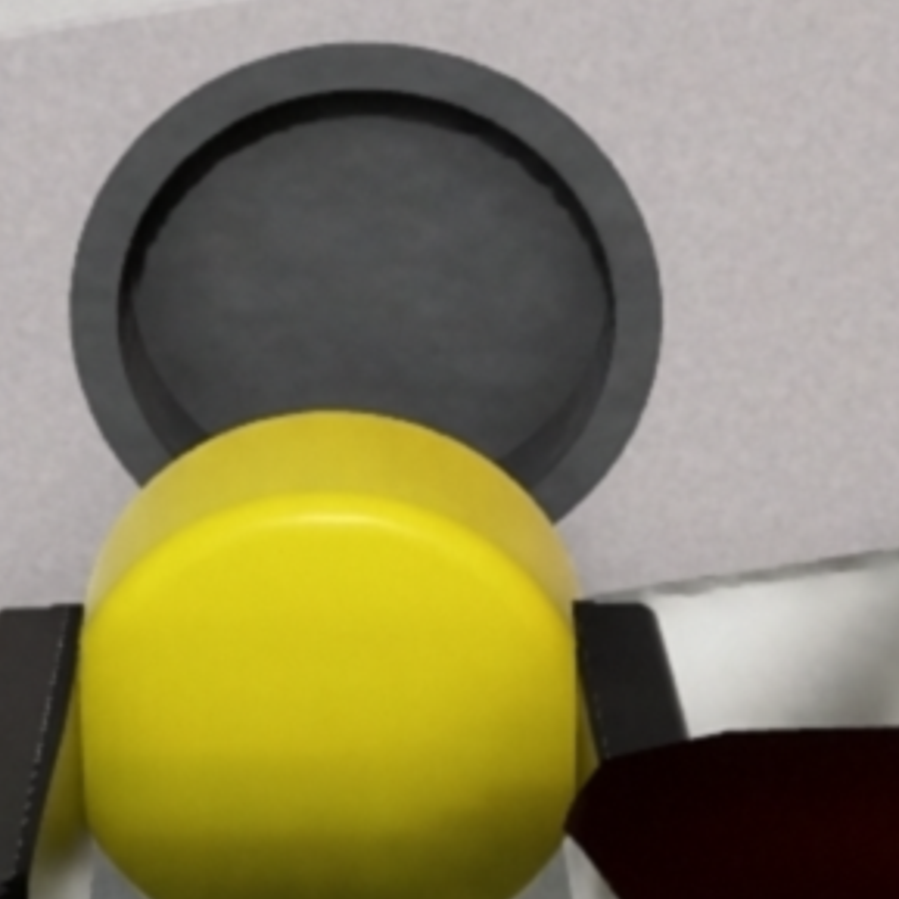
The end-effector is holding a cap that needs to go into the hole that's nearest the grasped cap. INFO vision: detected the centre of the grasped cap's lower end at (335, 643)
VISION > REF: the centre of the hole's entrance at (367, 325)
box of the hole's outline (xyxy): [117, 89, 614, 544]
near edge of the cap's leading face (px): (353, 410)
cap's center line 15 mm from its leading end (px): (325, 737)
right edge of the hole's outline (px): (615, 343)
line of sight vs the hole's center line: 24°
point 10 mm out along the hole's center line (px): (363, 373)
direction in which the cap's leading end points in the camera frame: [-0.01, -0.34, 0.94]
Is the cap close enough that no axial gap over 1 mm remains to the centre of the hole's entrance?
no
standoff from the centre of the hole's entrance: 30.4 mm
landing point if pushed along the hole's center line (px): (349, 467)
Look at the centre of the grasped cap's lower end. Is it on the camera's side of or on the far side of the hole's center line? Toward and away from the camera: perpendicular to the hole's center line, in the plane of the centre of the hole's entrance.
far side
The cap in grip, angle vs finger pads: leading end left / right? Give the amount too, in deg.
right, 3°
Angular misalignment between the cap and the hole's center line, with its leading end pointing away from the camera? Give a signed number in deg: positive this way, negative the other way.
+4
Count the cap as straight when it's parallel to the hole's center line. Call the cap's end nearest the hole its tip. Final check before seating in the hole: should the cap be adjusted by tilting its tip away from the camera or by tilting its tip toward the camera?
It should be adjusted by tilting its tip 4° toward the camera.
